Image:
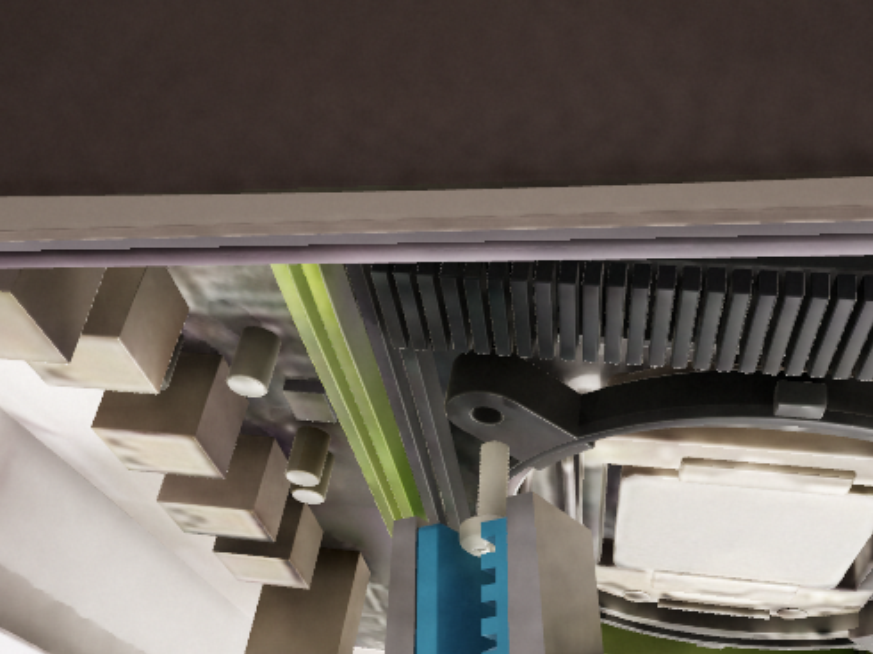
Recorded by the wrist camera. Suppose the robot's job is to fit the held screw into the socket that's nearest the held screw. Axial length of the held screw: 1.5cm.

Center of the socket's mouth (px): (486, 416)
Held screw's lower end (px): (495, 445)
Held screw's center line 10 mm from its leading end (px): (492, 513)
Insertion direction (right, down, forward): [0.16, -0.89, 0.42]
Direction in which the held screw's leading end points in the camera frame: [0.05, -0.91, 0.42]
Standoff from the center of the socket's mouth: 3.3 mm
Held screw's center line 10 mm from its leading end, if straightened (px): (484, 512)
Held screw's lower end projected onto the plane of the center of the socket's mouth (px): (498, 424)

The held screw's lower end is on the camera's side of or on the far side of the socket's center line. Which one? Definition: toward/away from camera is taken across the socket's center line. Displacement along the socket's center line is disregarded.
Far side

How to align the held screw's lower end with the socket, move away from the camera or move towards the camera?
Towards

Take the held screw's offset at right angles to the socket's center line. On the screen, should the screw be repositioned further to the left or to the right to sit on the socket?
It should be repositioned further to the left.

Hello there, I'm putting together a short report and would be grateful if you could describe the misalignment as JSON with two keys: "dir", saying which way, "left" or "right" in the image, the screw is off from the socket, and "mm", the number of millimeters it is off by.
{"dir": "right", "mm": 1.8}
